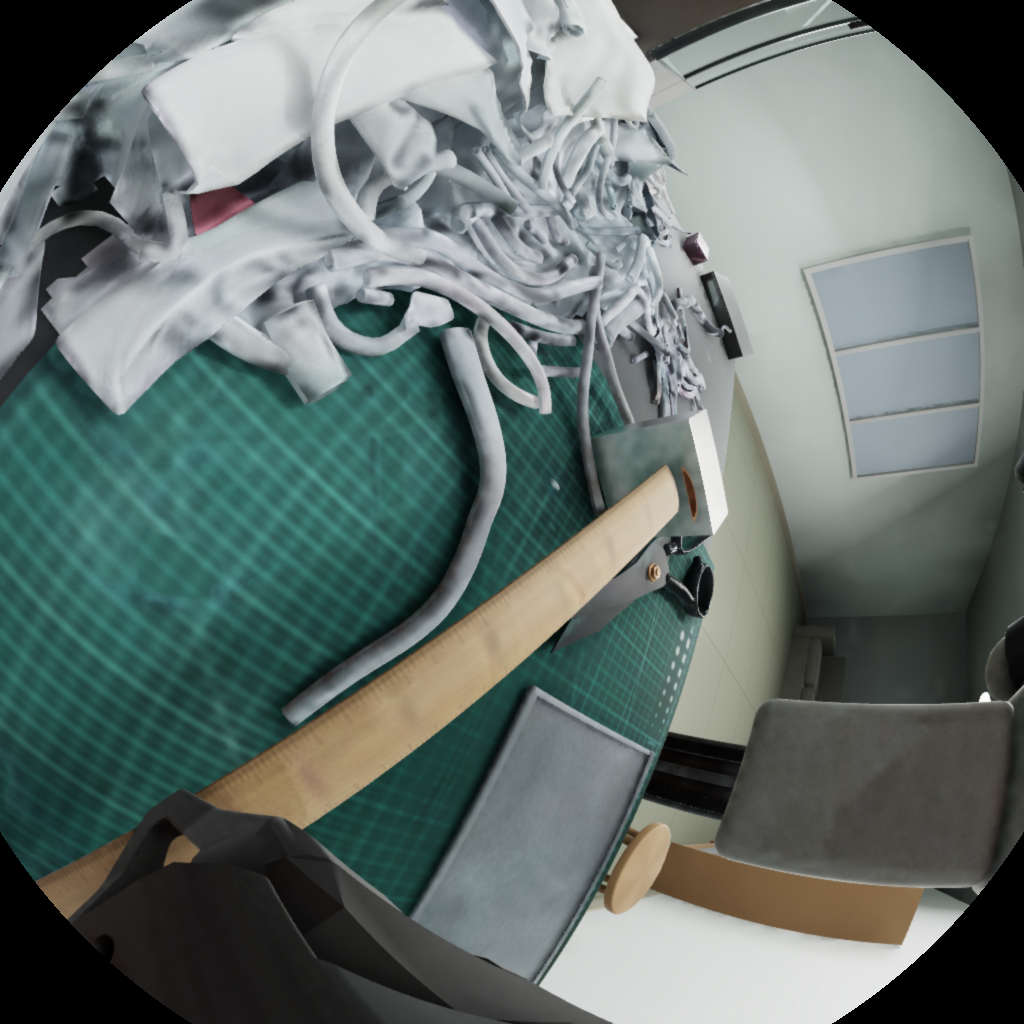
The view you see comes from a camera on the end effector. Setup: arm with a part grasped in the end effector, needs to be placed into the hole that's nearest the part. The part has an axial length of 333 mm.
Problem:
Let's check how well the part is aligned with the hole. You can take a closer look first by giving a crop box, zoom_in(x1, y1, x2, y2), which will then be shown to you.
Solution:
zoom_in(550, 400, 760, 610)
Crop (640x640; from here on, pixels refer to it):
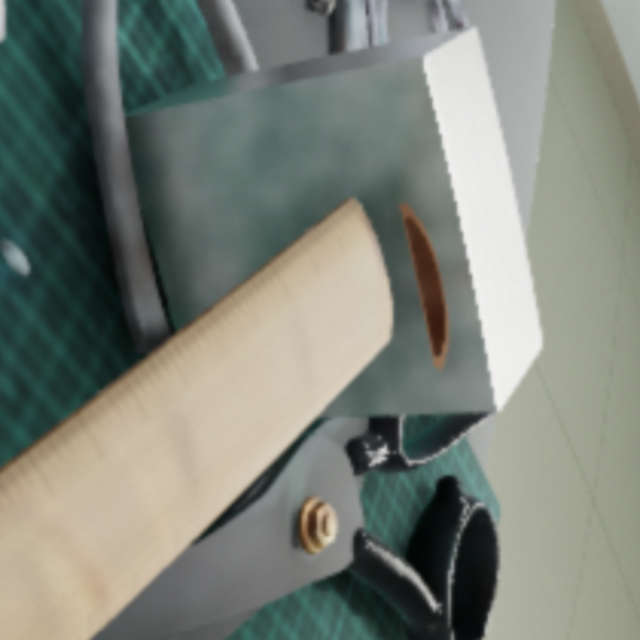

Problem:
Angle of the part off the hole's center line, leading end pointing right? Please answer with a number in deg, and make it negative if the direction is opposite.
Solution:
1.7

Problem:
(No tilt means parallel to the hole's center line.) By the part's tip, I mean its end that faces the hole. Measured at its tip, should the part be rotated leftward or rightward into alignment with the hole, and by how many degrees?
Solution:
Leftward, 1.7°

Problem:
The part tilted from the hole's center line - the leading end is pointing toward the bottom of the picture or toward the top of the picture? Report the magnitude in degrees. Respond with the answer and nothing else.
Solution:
3.4° up

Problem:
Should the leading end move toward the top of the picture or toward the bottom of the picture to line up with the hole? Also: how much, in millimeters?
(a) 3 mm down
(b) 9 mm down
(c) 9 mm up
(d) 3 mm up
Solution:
b

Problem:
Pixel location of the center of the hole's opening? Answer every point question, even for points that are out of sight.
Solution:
(430,287)

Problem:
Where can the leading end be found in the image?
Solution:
(376,268)

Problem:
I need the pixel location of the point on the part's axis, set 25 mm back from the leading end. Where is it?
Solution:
(314,327)

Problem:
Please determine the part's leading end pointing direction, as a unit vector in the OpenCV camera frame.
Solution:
[0.68, -0.41, 0.60]

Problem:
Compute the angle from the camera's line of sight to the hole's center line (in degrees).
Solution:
27.8

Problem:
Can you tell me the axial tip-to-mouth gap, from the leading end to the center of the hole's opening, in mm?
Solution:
18

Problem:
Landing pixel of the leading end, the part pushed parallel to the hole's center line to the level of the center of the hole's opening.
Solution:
(412,236)

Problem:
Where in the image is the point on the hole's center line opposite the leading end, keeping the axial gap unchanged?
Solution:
(396,323)

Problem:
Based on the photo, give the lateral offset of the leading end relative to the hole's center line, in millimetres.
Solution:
10
